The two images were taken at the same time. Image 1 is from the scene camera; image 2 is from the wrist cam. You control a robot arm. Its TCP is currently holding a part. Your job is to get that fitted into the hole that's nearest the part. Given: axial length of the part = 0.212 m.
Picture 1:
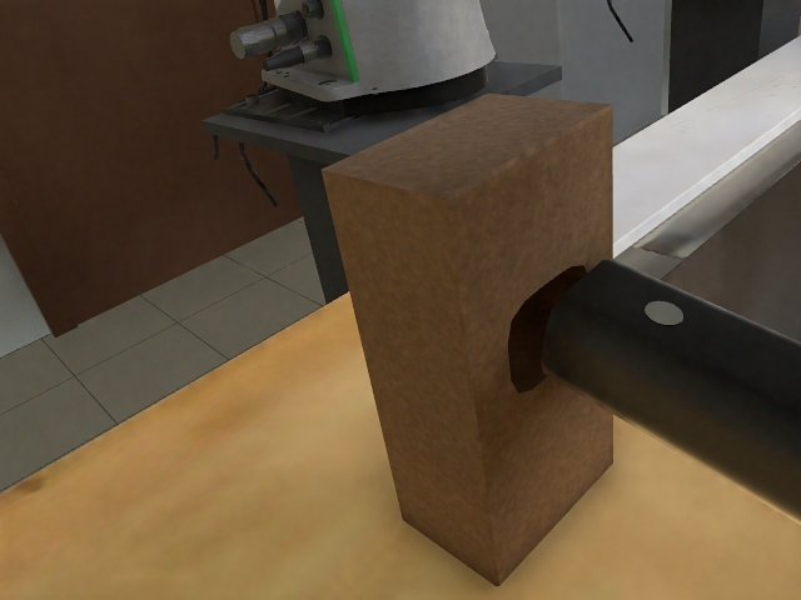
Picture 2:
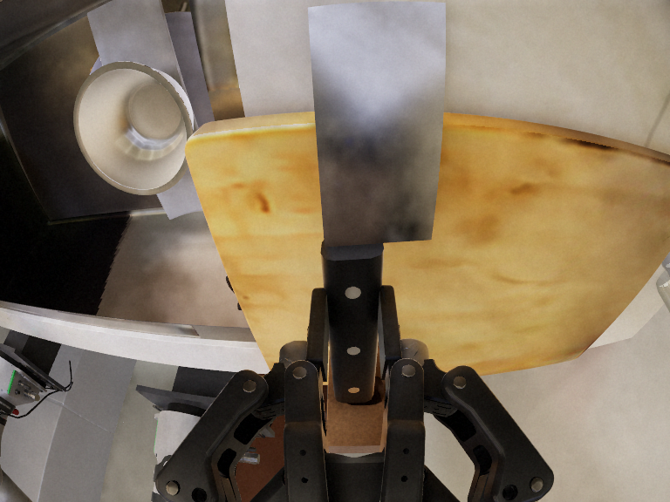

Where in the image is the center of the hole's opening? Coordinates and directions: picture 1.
(551, 327)

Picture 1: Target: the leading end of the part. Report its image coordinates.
(575, 314)

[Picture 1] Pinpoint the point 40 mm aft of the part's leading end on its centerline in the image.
(768, 411)

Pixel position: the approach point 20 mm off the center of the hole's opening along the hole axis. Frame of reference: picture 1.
(641, 360)

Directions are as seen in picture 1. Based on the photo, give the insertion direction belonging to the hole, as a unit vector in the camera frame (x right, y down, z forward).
[-0.69, -0.27, 0.67]

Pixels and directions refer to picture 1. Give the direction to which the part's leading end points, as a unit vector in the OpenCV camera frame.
[-0.70, -0.42, 0.57]

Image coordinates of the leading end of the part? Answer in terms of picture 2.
(353, 390)

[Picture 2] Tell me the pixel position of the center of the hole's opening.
(362, 390)

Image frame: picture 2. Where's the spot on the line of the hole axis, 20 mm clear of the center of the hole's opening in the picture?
(363, 379)

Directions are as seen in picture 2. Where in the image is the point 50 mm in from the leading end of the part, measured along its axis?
(352, 345)

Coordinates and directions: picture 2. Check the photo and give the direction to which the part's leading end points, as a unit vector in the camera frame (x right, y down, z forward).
[0.06, 0.83, 0.56]

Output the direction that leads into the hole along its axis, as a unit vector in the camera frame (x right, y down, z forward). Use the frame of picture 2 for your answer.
[0.06, 0.71, 0.70]

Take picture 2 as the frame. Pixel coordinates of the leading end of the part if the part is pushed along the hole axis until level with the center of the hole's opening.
(353, 391)

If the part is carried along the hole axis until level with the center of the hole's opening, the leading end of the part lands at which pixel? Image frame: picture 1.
(568, 312)

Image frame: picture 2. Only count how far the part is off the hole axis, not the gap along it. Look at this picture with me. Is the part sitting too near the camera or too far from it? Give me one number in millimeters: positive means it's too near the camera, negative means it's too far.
+0.6 mm

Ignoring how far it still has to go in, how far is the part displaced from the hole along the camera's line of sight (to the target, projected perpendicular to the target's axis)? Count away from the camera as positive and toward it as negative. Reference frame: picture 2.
-0.6 mm

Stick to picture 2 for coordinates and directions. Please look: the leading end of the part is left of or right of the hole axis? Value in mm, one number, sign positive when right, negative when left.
-6.2

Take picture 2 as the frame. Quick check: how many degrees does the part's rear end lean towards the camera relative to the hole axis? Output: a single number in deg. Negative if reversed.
-10

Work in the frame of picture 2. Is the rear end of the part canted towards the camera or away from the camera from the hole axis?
away

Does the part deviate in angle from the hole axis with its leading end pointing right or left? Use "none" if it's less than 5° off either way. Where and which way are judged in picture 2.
none
